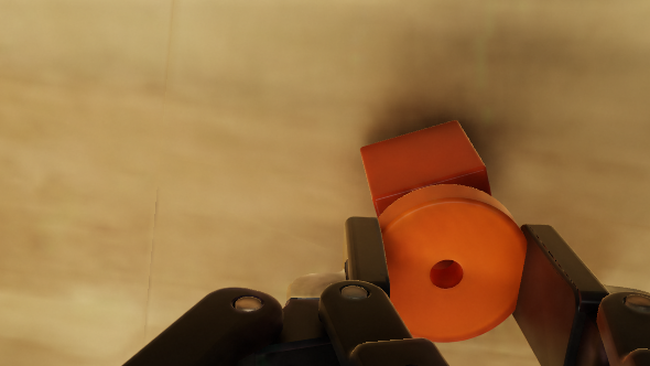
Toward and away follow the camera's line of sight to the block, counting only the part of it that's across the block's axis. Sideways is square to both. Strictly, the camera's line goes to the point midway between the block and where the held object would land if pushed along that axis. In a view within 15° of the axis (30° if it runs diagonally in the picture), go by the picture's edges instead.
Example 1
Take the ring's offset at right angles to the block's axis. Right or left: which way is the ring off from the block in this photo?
It's off to the left.
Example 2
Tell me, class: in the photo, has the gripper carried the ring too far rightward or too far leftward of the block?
It has carried it too far leftward.
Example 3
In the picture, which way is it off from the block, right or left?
left
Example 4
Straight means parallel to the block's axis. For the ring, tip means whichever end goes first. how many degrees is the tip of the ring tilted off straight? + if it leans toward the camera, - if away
-6.5°
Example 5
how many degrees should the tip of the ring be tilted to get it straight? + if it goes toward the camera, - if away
+6.5°
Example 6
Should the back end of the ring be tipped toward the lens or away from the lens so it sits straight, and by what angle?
Away from the lens, 6.5°
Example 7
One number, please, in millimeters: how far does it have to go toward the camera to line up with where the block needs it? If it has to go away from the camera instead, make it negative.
-1.7 mm
